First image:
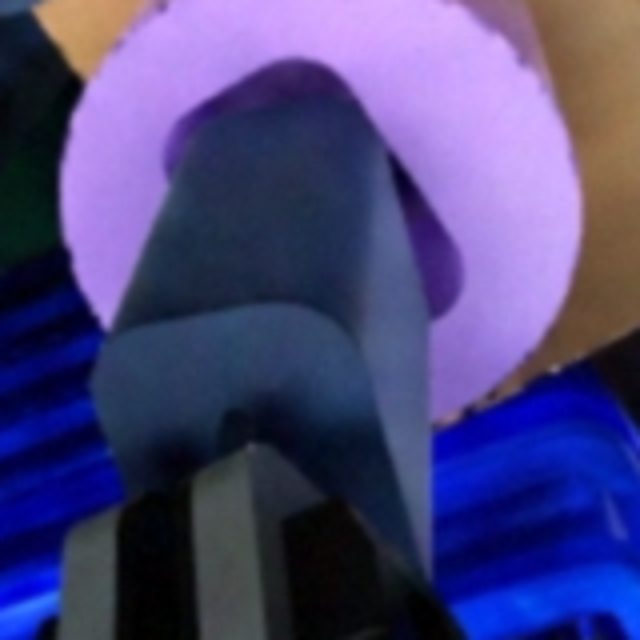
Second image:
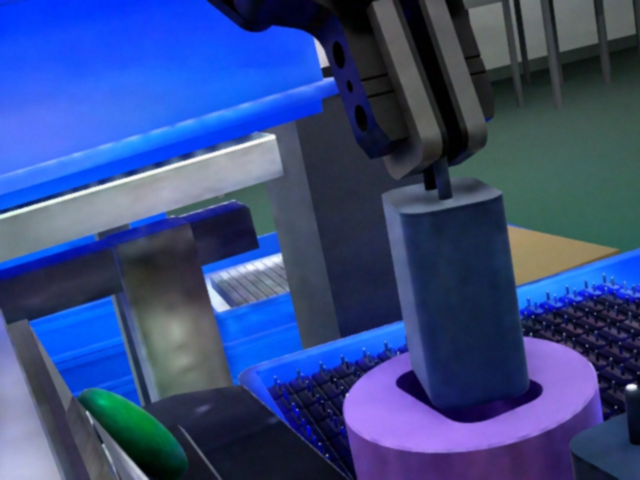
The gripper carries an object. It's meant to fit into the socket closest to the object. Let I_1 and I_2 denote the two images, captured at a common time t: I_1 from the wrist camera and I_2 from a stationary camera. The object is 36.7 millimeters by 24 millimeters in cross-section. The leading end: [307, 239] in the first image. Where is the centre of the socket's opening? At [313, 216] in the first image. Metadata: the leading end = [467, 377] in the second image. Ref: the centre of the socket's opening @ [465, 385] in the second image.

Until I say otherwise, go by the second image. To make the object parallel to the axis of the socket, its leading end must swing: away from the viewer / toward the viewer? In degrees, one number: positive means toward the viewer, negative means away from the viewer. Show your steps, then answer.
If it were straight, the object would be seen about 65° from end-on
It's seen about 67° from end-on
Its tail end leans 67 - 65 = 2° away from the viewer, so its leading end points toward the viewer
Final answer: -2
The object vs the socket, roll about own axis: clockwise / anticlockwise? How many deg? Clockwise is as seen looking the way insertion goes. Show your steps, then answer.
Across its leading end, its midline runs from [421, 387] to [514, 367]
Matched to the socket, that would run from [427, 392] to [507, 363]
So it's rolled about 19° clockwise
Final answer: 19° clockwise
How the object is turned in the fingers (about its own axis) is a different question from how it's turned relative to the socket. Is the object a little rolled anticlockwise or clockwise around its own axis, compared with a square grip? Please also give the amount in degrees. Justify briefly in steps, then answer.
Across its leading end, its midline runs from [421, 387] to [514, 367]
Square in the fingers, that would run from [426, 392] to [508, 363]
So it's rolled about 16° clockwise
Final answer: 16° clockwise
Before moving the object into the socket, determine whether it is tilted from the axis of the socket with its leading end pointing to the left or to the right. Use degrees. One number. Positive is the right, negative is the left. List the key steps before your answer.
Leading end at [467, 377]
50 mm back along its center line: [436, 184]
If it were straight, that would be at [434, 185]
The difference has a component of 3.0 px to the right
At about 4.25 px/mm, that's 3.0 / 4.25 = 0.7 mm
Its tail end leans asin(0.7 / 50) = 1° that way, so its leading end points to the left
Final answer: -1
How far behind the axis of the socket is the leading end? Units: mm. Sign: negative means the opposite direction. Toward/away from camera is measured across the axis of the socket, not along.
2.6
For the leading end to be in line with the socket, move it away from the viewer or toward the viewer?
Toward
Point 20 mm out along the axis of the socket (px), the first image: [300, 297]
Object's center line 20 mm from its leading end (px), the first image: [291, 328]
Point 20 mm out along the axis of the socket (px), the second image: [452, 310]
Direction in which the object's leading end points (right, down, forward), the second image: [0.18, 0.96, 0.22]
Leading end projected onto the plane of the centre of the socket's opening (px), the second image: [468, 380]
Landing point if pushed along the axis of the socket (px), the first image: [308, 237]
